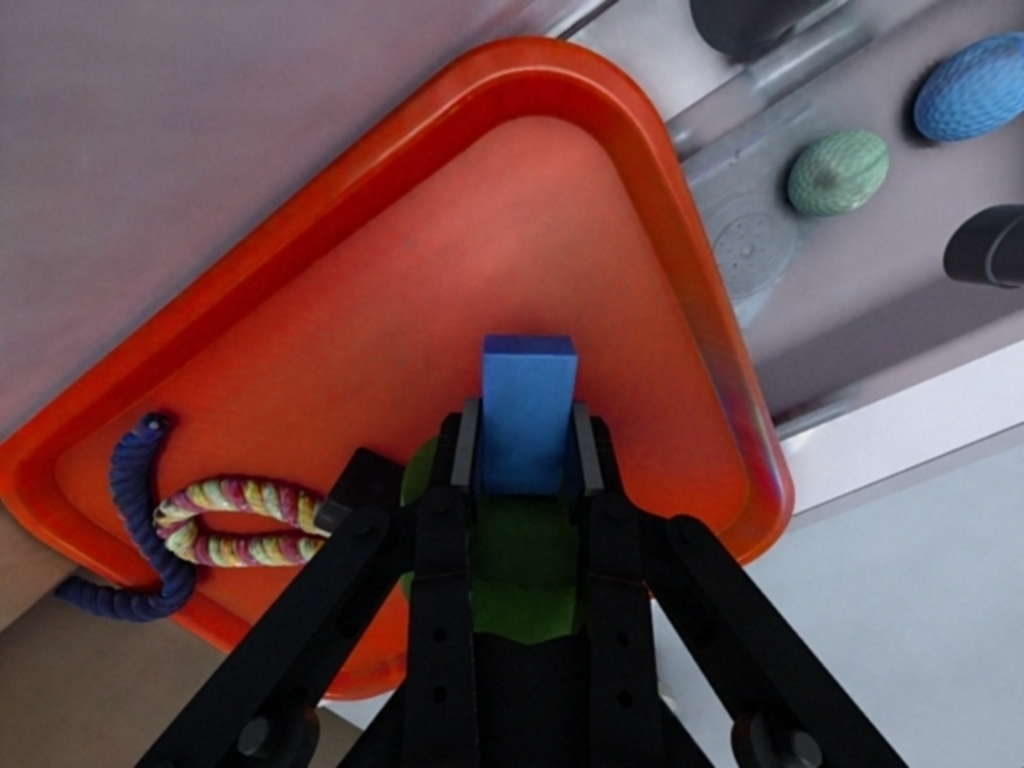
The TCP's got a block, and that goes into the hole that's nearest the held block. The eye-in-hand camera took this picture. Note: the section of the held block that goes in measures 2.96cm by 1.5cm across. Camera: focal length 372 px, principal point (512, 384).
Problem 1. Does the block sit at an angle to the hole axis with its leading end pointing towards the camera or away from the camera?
away
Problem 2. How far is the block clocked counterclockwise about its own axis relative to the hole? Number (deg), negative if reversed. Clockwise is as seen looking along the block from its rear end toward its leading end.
1
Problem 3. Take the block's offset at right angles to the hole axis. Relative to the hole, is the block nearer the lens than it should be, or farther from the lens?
Nearer
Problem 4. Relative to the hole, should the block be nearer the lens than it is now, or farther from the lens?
Farther
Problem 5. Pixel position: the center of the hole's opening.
(518, 483)
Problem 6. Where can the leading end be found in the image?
(520, 481)
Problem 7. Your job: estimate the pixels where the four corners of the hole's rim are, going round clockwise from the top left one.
(482, 464), (554, 475), (558, 504), (478, 492)
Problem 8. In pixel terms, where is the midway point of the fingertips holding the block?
(523, 429)
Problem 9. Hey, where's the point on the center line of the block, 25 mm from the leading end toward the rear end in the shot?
(523, 432)
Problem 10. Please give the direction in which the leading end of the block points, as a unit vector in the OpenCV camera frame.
[-0.03, 0.86, 0.51]
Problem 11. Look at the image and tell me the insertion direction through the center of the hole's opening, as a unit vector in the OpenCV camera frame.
[-0.18, 0.88, 0.44]
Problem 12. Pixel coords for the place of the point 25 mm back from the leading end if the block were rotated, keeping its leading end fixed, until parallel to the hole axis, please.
(533, 430)
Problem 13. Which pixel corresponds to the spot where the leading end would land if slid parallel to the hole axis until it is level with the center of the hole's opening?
(519, 487)
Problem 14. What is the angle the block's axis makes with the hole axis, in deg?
10
